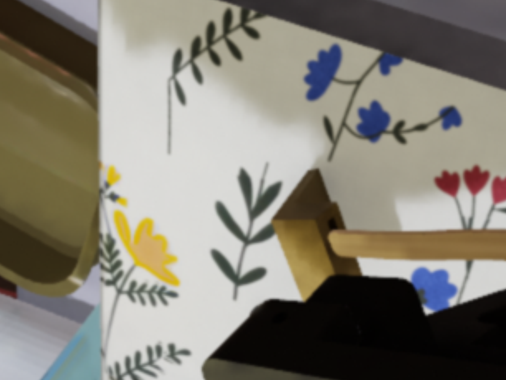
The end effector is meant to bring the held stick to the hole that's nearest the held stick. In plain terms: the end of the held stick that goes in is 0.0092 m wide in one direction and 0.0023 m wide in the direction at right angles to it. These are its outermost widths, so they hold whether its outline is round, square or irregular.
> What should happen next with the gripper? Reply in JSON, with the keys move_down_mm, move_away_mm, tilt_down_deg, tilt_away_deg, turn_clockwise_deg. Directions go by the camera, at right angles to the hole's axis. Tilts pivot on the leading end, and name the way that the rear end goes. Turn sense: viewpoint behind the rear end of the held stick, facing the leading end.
{"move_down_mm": -3.5, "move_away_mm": 16.4, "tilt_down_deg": 0, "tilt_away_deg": 0, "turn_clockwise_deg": 5}
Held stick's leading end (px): (332,243)
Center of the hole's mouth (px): (335,232)
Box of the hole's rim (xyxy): [327, 216, 343, 248]
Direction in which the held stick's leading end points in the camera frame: [-0.77, -0.02, 0.64]
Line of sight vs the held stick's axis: 49°
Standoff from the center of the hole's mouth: 13.3 mm
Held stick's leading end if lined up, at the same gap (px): (365,232)
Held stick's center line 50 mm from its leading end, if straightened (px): (469,244)
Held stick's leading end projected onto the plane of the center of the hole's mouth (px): (302,242)
